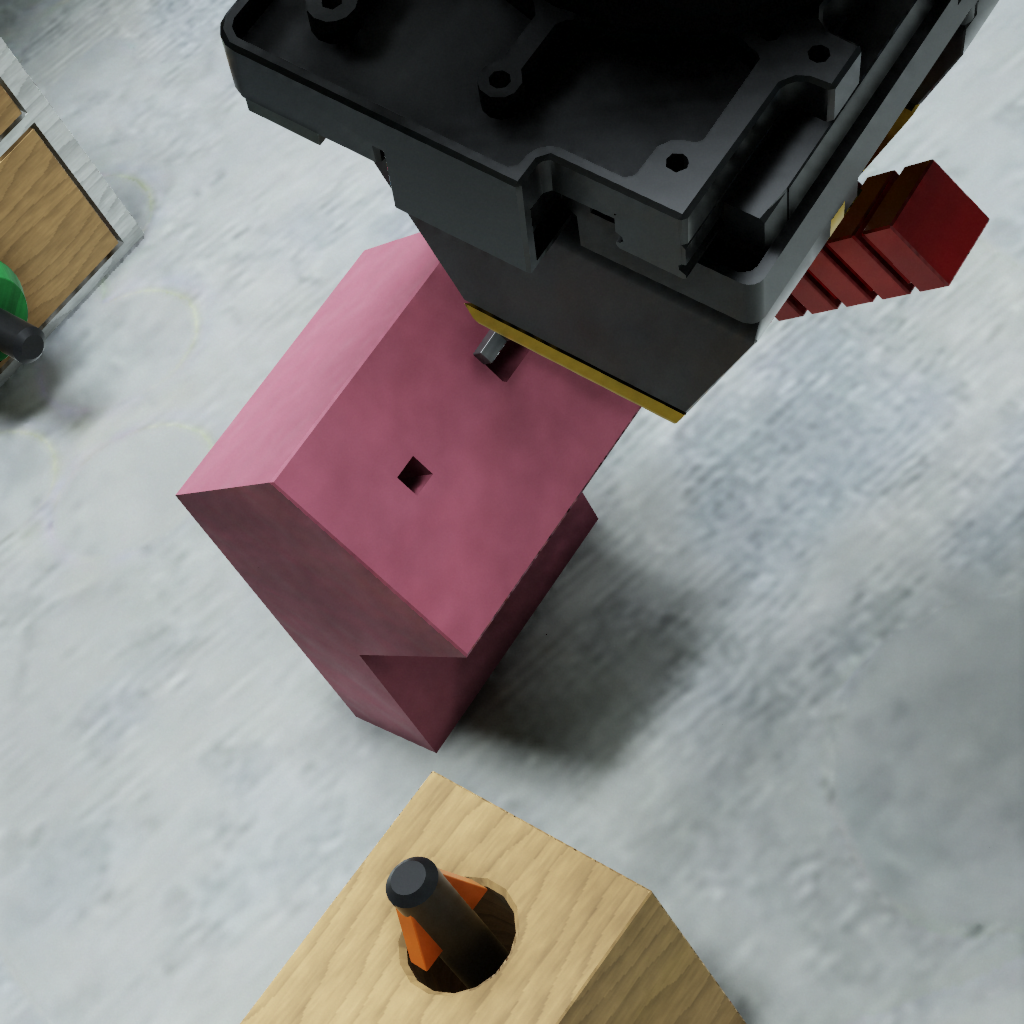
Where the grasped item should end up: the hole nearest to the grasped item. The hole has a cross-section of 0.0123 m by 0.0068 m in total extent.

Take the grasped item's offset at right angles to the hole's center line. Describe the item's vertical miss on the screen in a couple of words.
Too far up
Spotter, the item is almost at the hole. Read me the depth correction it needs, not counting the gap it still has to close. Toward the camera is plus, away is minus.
-4 mm
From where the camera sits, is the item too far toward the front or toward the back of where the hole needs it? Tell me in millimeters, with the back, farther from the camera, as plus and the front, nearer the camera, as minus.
-4 mm
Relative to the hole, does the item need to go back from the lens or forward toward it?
Back from the lens, 4 mm.
